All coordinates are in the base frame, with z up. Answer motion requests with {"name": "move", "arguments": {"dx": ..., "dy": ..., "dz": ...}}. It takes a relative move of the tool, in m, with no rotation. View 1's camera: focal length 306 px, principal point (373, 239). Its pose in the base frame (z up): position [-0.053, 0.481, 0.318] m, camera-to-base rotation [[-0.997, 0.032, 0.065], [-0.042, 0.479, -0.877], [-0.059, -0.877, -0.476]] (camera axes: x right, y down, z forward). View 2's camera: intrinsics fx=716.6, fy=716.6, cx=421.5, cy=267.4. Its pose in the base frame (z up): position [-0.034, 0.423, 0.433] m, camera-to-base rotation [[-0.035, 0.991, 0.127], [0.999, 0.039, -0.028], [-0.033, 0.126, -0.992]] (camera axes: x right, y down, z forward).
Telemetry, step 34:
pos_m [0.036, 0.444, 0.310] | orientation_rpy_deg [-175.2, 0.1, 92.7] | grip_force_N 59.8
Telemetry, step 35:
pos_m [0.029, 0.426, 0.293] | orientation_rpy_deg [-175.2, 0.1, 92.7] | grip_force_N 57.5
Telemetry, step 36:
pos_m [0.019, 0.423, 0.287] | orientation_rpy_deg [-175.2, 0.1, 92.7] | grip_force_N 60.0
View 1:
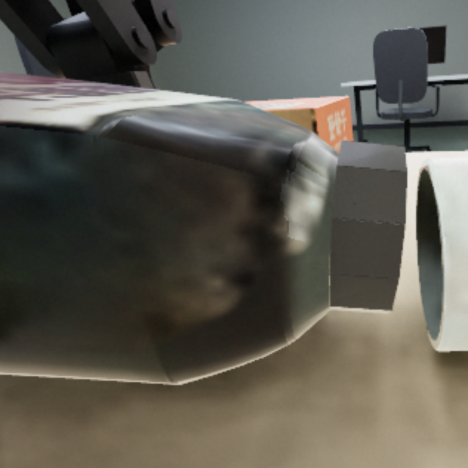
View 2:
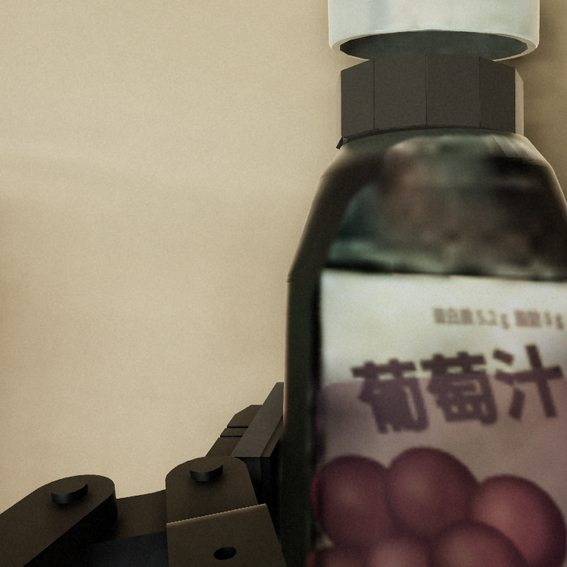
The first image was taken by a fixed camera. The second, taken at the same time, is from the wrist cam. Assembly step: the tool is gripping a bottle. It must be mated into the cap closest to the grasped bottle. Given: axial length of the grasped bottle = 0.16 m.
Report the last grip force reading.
60.0 N
